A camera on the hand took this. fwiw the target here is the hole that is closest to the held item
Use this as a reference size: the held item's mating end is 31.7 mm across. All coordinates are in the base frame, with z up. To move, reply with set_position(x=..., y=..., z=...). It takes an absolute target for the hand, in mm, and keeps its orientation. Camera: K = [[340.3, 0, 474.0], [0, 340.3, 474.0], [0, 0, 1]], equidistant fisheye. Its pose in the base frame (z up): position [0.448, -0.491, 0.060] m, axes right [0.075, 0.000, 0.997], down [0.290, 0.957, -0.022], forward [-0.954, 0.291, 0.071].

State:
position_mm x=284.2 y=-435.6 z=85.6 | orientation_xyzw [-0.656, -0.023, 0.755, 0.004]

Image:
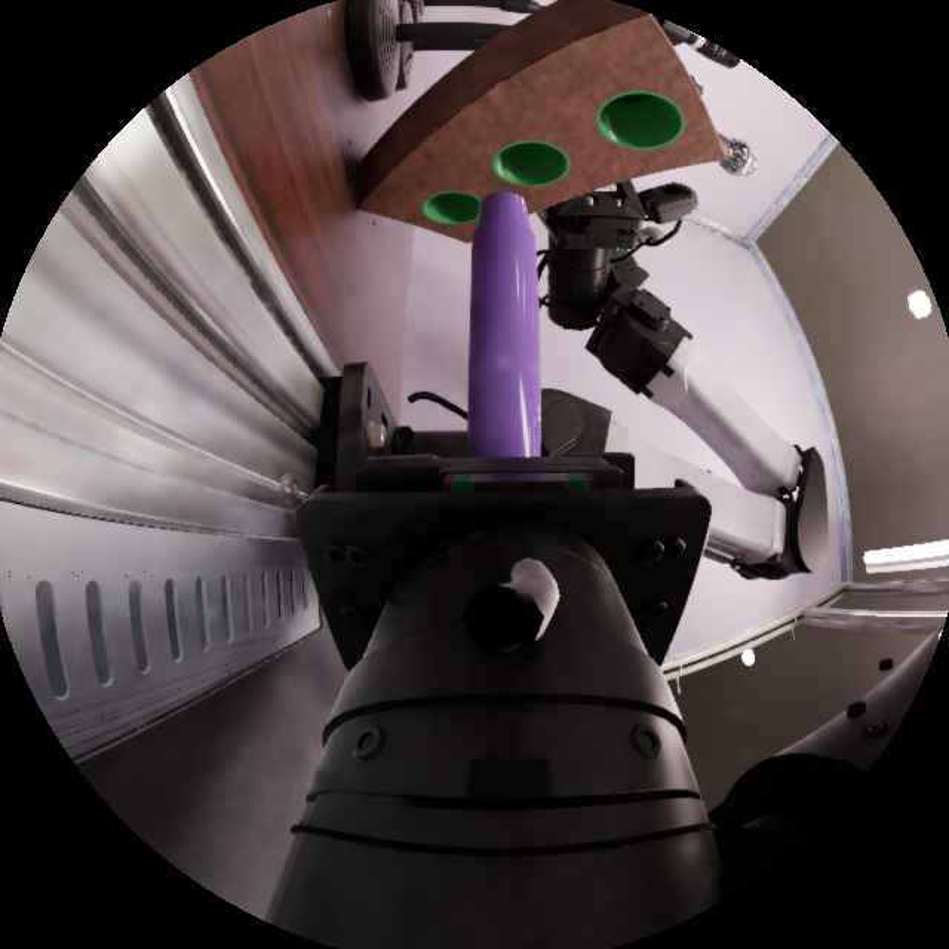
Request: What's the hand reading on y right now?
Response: -435.6 mm
